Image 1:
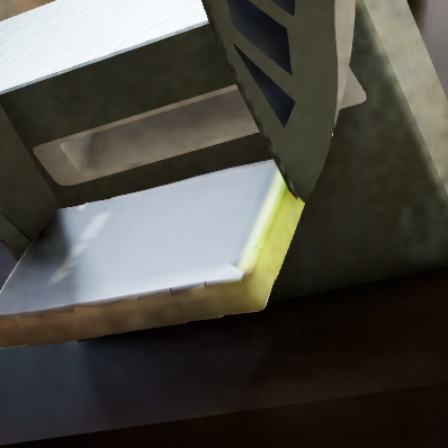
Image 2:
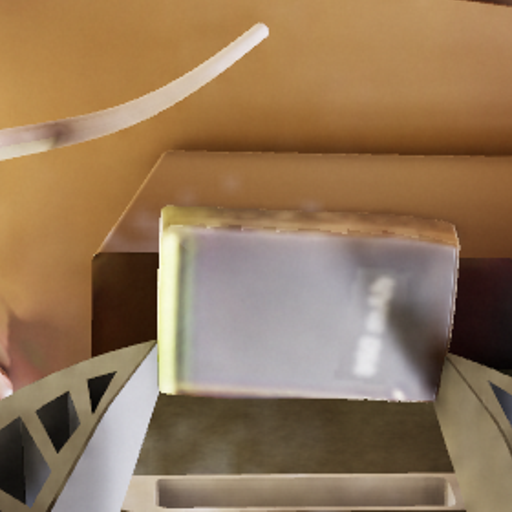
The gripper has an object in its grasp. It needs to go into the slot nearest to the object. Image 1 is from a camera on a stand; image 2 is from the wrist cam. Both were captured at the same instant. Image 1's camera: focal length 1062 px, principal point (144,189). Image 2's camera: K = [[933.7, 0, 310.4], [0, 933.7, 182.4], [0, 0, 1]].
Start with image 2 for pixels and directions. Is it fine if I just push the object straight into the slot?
Not yet. Swing the object's rear end 7° further from the camera, pivoting on its leading end. Then slide it straight in.

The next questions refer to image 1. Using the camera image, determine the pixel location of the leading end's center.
(172,193)

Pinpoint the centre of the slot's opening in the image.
(189,125)

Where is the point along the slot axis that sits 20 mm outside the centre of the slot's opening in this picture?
(173,186)

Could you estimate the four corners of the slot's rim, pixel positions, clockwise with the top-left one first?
(58,144), (314,65), (334,105), (81,178)

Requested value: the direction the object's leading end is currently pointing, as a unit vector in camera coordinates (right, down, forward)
[0.26, -0.56, 0.79]

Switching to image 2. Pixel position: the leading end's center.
(301,394)

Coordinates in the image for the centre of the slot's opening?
(302,491)

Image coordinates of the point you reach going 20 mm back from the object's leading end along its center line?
(302,306)

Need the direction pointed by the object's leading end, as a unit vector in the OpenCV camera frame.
[-0.01, 0.93, 0.37]

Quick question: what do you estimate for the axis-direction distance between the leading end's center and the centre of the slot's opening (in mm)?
22.0 mm

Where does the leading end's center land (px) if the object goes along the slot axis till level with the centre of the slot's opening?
(302,491)

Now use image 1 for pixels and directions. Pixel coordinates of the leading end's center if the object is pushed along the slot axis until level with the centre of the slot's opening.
(190,126)
